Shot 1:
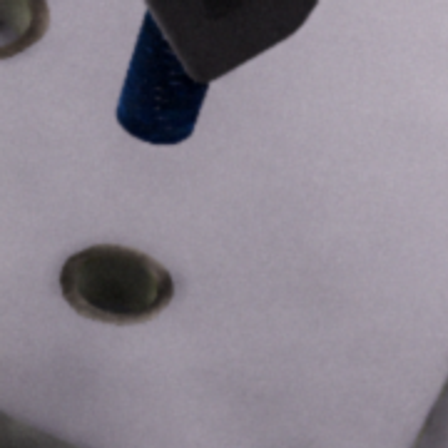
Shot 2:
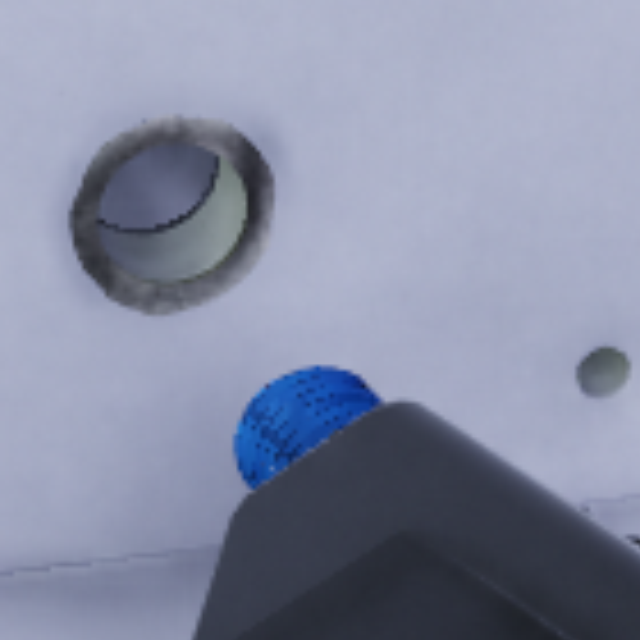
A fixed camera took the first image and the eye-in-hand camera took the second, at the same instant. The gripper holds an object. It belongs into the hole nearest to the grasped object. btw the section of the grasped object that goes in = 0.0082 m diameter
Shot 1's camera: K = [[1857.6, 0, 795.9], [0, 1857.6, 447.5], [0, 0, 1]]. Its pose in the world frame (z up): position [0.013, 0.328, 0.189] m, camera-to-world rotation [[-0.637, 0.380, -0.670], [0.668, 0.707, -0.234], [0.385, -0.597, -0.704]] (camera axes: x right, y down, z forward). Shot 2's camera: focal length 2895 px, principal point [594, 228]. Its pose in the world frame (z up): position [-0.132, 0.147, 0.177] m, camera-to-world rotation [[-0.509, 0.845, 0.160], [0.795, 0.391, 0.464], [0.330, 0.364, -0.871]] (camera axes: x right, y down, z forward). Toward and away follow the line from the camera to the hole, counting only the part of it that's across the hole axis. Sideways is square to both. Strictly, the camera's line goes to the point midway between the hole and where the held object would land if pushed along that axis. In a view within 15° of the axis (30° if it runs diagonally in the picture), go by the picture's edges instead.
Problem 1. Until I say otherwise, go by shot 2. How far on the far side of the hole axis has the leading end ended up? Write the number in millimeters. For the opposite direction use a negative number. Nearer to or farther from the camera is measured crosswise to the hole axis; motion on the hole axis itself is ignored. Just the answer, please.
1.7
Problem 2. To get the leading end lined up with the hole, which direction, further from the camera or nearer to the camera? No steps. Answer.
nearer
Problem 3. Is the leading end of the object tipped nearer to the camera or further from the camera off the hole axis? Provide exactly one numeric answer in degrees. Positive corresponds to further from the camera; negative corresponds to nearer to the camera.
1
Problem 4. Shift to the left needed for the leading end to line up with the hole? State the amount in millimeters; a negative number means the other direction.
0.4
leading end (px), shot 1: [154, 119]
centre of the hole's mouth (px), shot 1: [116, 283]
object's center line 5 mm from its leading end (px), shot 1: [165, 85]
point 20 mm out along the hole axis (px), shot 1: [139, 166]
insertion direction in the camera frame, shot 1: [-0.38, 0.60, 0.70]
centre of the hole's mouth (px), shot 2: [173, 215]
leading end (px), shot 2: [306, 433]
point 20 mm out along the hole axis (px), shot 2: [247, 345]
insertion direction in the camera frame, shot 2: [-0.33, -0.36, 0.87]
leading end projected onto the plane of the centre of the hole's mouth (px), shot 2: [192, 233]
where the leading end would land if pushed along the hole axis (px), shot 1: [120, 294]
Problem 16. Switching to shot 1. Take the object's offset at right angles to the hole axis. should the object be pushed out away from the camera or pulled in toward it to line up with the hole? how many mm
pushed out away from the camera, 1.6 mm
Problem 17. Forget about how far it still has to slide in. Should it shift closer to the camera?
No
